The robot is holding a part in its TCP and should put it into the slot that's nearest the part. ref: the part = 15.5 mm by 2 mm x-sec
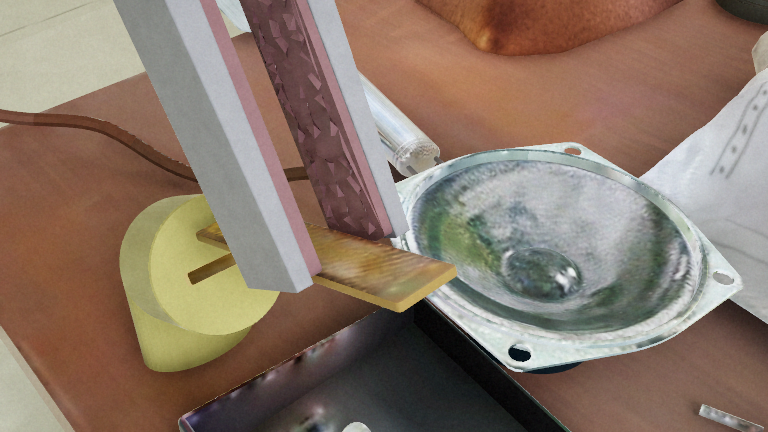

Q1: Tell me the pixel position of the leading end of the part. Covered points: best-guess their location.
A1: (222, 221)
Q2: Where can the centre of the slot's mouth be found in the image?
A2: (221, 264)
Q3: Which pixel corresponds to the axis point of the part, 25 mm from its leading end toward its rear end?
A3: (278, 239)
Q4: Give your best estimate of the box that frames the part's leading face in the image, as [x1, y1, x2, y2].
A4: [192, 204, 250, 239]
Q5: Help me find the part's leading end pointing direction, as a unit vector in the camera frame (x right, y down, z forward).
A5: [-0.62, -0.14, 0.77]
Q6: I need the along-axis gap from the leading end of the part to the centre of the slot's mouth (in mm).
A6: 3.5
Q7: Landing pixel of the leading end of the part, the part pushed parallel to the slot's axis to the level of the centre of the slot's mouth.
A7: (216, 221)
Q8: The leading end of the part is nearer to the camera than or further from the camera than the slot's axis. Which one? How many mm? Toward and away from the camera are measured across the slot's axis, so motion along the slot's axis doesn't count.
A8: 1.8 mm nearer
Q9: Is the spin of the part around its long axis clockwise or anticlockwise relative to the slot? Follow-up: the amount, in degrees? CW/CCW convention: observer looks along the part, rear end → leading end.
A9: 1° anticlockwise
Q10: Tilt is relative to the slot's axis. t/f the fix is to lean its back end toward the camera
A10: true
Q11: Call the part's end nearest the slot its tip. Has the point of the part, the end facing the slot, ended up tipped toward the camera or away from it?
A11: Toward the camera
